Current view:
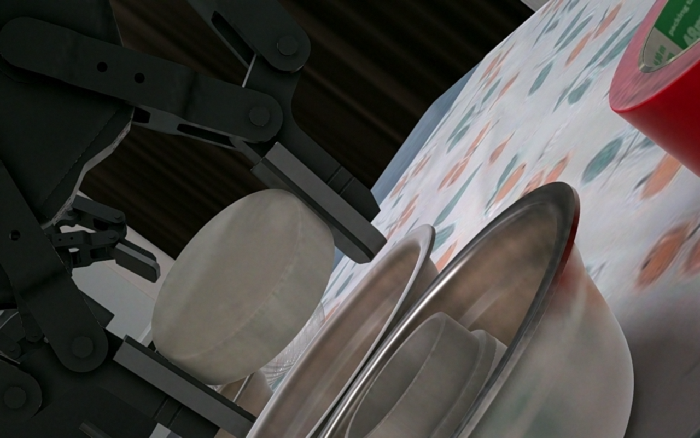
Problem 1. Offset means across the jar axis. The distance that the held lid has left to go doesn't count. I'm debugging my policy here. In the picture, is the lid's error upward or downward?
Downward

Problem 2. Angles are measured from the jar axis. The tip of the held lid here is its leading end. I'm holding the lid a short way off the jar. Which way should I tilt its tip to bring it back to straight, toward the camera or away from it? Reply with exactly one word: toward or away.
toward

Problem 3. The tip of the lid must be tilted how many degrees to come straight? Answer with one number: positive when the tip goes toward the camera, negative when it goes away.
+26.2°

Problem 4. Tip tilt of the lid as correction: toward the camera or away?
As correction, the tip should be tilted 26.2° toward the camera.
